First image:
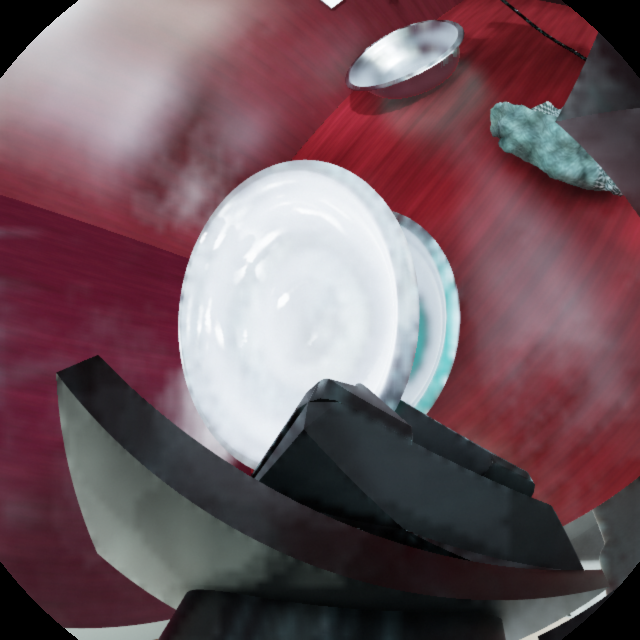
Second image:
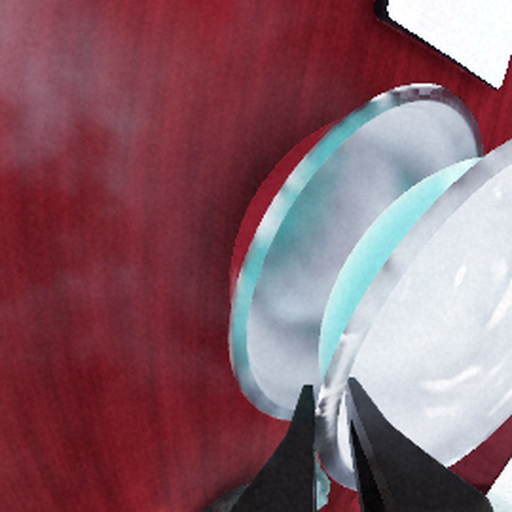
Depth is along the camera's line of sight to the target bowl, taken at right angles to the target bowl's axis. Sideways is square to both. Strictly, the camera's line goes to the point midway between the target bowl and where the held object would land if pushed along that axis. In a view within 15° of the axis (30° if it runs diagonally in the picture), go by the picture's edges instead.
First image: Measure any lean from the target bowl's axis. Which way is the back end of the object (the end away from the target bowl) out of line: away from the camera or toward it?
Toward it

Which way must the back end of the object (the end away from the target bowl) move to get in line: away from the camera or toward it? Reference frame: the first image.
Away from the camera

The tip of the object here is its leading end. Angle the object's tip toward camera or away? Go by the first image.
toward

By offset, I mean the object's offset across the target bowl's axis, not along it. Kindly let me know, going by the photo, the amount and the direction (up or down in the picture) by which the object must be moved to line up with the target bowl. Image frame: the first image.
Up, 1.4 mm

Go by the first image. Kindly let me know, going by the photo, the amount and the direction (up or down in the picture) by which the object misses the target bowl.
Down, 1.4 mm

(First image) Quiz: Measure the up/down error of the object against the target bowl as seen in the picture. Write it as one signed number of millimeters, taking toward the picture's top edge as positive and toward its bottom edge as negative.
-1.4 mm

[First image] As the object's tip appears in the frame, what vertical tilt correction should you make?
Tip tilted down

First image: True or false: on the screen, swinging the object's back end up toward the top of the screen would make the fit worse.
False
